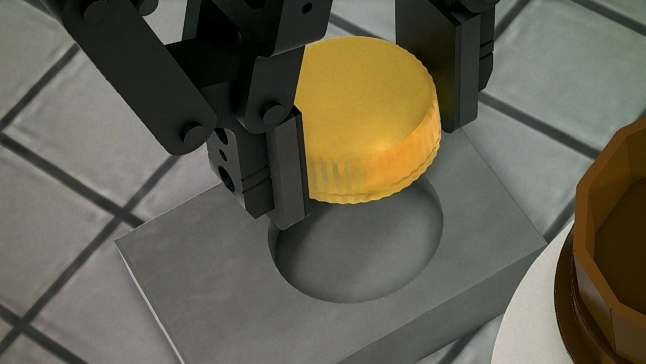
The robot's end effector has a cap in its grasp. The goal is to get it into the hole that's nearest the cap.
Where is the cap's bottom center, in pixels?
(351, 137)

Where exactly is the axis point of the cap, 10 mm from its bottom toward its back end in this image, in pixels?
(348, 106)

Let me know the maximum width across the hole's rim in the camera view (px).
178

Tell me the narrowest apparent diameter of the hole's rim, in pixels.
147

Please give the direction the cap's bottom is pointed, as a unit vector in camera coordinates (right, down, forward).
[0.09, 0.66, 0.74]

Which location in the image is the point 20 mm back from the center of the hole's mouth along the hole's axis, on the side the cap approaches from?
(340, 179)

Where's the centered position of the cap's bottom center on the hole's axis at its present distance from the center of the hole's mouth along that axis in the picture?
(331, 151)

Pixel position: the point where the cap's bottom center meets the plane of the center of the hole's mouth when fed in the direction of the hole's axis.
(374, 213)

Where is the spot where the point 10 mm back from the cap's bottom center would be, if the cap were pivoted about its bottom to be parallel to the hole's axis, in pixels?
(344, 111)

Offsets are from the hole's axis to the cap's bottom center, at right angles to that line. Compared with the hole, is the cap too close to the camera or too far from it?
Too far

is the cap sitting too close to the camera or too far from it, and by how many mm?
too far from the camera, 2.0 mm

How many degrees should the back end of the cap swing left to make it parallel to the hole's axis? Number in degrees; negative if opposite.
7

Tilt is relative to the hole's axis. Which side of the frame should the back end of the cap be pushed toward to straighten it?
Left

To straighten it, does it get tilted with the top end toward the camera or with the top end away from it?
Top toward

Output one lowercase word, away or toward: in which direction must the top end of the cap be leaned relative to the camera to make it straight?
toward
